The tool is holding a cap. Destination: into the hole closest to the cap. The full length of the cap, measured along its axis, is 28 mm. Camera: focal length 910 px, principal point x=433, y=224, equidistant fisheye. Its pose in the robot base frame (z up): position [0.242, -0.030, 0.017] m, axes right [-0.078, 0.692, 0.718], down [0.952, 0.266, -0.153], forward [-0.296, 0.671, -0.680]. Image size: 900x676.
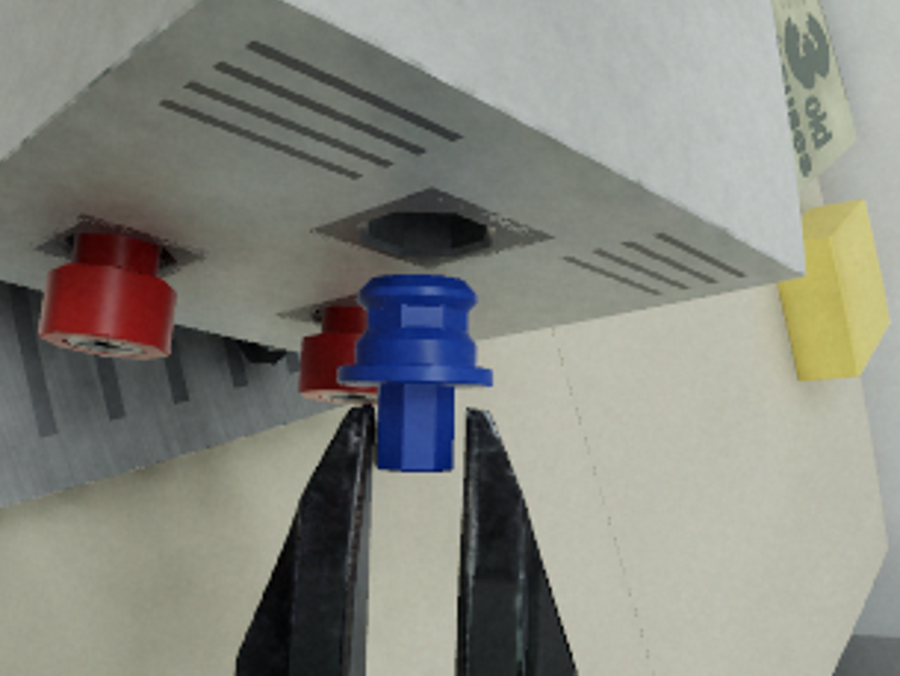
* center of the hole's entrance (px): x=425, y=234

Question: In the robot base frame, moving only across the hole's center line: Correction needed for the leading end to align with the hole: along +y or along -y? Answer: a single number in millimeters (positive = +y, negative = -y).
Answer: +2.1
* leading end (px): x=417, y=281

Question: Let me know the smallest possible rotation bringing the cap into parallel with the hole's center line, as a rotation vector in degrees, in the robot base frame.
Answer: [0, -4, -6]
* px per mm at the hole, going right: 6.5
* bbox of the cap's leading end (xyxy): [360, 272, 474, 290]
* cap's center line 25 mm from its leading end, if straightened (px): x=410, y=449
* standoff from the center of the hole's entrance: 8.3 mm
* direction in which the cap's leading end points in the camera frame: [0.02, -0.98, 0.21]

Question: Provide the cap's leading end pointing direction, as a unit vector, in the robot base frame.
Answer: [-0.99, -0.11, 0.02]

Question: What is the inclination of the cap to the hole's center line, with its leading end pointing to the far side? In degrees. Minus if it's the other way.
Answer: -7

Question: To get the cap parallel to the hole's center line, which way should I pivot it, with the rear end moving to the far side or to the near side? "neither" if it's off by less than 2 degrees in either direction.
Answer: near side
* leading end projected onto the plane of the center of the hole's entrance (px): x=419, y=229
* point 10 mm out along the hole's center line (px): x=423, y=296
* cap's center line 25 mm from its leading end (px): x=414, y=449
